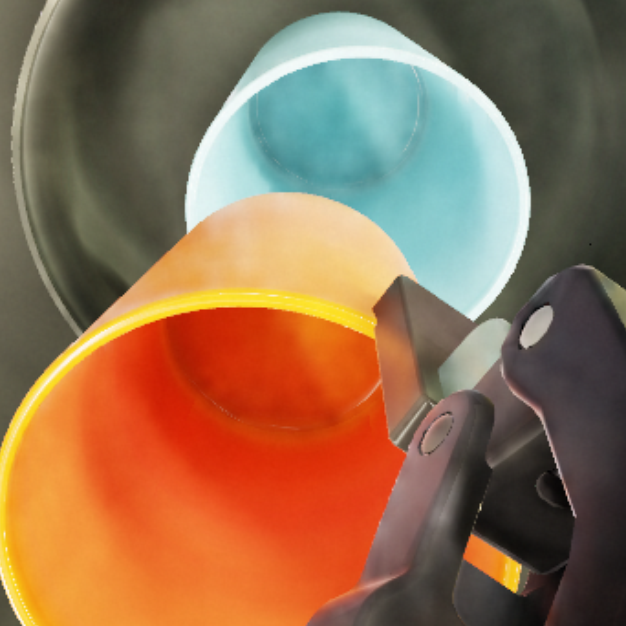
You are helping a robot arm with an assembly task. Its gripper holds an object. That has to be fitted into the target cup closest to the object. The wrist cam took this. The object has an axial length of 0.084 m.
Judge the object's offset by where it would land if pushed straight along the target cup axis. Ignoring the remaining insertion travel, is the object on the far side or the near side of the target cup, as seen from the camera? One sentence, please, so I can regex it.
It is on the far side.

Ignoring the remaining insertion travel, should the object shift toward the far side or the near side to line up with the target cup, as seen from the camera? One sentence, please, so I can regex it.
It should shift toward the near side.

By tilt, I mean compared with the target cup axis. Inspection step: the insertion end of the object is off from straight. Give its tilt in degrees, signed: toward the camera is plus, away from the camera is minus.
-4.3°

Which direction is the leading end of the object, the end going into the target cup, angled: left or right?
right

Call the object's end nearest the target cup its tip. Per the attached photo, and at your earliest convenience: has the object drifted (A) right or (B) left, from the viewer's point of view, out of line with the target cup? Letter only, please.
B

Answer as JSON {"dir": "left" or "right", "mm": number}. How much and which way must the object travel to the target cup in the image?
{"dir": "right", "mm": 17.3}
